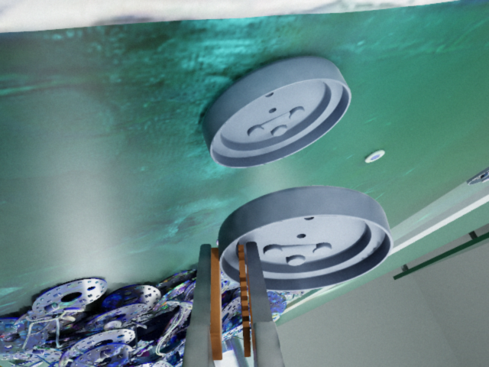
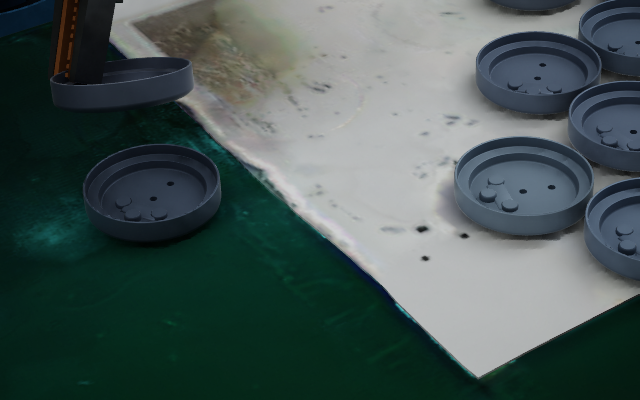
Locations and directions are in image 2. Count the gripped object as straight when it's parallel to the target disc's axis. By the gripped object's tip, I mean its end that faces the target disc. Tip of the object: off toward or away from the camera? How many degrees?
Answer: Toward, 21°

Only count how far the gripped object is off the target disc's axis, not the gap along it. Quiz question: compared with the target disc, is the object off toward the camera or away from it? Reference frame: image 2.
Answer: Away from it

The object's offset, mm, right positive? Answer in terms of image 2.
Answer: -7.1 mm

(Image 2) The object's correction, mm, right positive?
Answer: 7.1 mm
